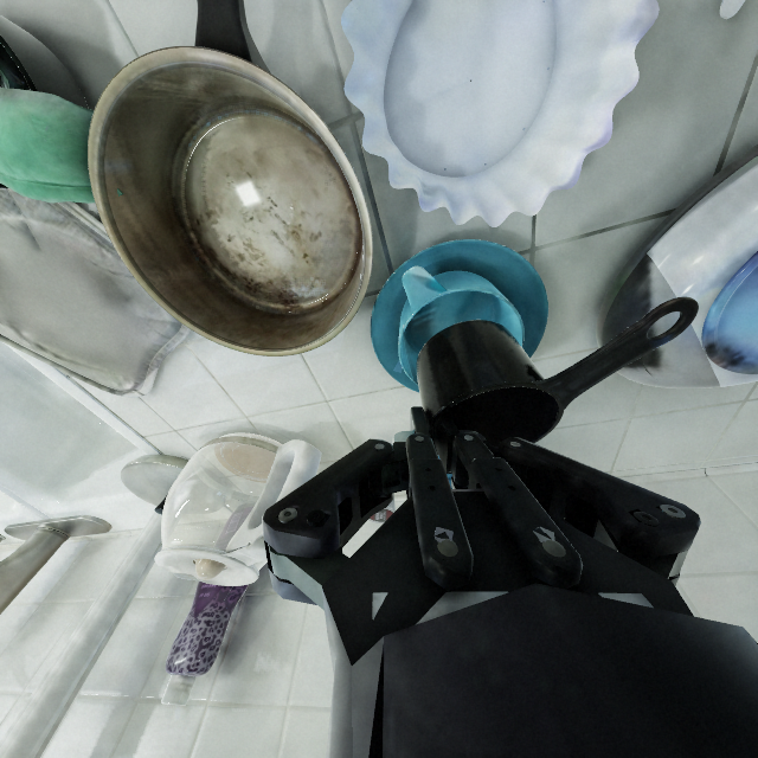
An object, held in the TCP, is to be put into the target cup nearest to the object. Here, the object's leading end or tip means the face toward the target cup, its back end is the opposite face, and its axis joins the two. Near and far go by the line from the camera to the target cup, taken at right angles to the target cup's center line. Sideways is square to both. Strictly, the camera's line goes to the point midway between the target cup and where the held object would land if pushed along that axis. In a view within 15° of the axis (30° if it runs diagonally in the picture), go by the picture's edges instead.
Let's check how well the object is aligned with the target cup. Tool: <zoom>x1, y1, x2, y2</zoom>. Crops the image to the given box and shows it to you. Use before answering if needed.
<zoom>340, 250, 590, 500</zoom>
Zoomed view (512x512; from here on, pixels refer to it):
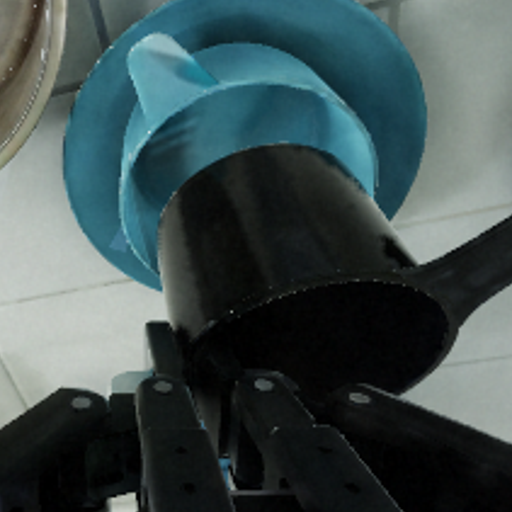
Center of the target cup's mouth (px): [245, 202]
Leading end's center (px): [253, 222]
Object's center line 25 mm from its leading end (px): [274, 274]
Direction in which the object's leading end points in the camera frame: [-0.07, -0.72, 0.69]
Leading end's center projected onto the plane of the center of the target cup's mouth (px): [245, 199]
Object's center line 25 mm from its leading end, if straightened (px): [268, 266]

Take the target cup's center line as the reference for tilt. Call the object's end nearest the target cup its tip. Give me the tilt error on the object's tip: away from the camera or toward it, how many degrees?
Toward the camera, 10°

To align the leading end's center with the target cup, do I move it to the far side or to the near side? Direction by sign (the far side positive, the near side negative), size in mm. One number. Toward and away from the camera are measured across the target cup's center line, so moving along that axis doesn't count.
1.2

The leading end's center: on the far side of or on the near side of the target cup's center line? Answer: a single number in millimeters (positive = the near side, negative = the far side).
1.2

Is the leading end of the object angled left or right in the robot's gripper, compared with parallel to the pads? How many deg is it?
3° left
